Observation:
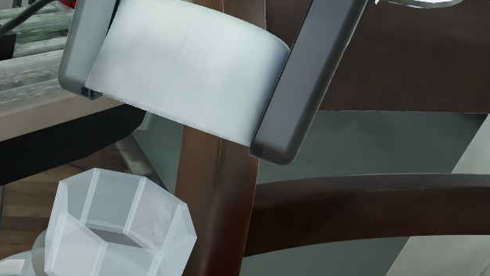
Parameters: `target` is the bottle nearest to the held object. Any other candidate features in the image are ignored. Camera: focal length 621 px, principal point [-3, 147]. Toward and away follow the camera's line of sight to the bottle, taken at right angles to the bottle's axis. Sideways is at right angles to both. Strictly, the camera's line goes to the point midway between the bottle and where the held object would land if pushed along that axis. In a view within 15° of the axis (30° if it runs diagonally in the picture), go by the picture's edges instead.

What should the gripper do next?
Tilt the held object's back end 3° to the left and 25° toward the viewer, pivoting on its lower end. Shift the held object 1.5 mm to the left and 9.3 mm toward the viewer. Then push it straight on.

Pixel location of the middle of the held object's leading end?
[166, 116]

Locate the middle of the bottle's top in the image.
[126, 208]

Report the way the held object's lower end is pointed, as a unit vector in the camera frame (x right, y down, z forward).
[-0.34, 0.93, 0.12]

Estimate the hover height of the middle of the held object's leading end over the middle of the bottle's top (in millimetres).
14.2 mm

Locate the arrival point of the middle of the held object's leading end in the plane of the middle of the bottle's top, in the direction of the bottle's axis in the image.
[143, 184]
